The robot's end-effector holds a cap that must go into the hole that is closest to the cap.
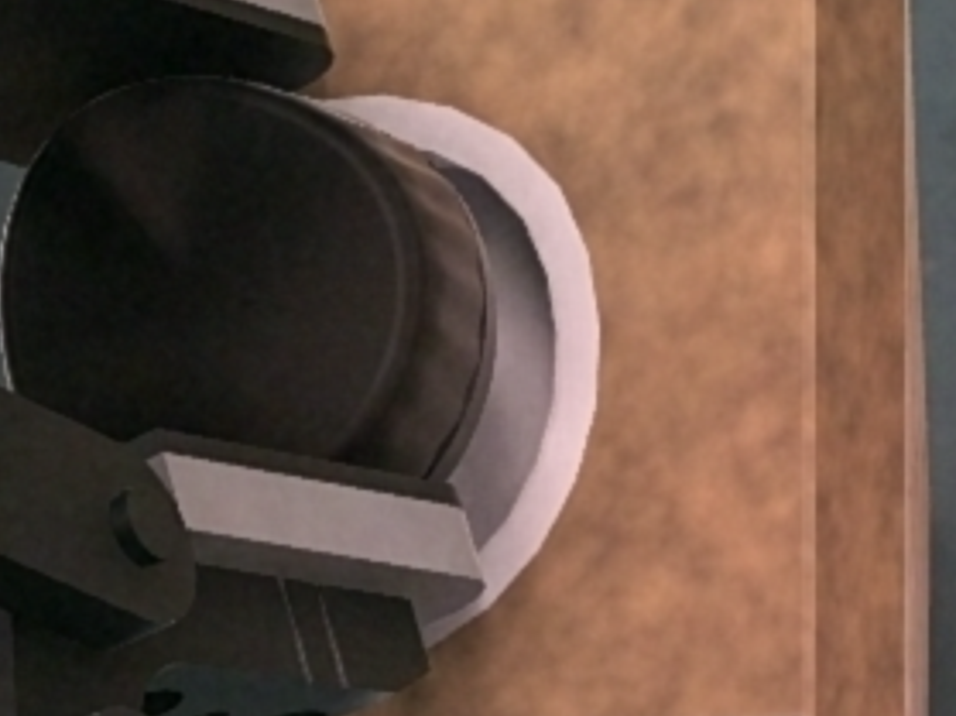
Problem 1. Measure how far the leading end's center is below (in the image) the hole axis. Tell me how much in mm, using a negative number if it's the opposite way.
-1.0
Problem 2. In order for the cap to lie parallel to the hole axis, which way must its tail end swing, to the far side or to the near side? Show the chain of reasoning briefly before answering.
Leading end at (278, 345)
10 mm back along its center line: (228, 314)
If it were straight, that would be at (202, 324)
The difference has a component of 21.0 px to the near side
At about 13.19 px/mm, that's 21.0 / 13.19 = 1.6 mm
Its tail end leans asin(1.6 / 10) = 9° that way, so its leading end points to the far side
Final answer: Far side
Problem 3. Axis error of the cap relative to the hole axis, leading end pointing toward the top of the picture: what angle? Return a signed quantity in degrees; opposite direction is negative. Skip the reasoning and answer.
-6
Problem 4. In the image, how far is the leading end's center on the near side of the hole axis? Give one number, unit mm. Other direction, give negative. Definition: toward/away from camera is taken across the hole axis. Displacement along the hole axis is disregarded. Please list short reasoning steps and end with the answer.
Leading end at (278, 345), hole at (339, 377)
Gap along the axis ≈ 6.1 mm
Pushed straight in, it lands at (323, 357)
Its miss has a component of 20.7 px to the far side
Scale that way ≈ 12.95 px/mm
Offset = 20.7 / 12.95 = 1.6 mm
Final answer: -1.6
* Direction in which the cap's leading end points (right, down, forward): [0.25, 0.18, 0.95]
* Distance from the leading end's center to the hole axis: 1.9 mm
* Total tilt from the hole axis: 11°
